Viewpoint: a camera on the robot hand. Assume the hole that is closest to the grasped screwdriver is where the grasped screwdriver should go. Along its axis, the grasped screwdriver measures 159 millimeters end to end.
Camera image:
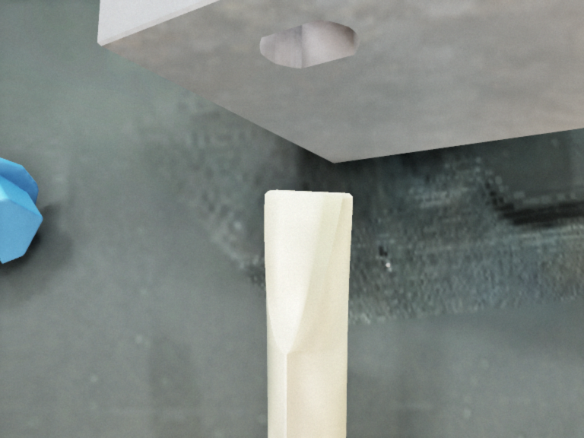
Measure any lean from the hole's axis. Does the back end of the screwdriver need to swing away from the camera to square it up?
No

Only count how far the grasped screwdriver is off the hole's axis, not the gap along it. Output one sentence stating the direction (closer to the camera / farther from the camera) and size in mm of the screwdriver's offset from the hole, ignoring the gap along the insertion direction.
The screwdriver is 5 mm closer to the camera.
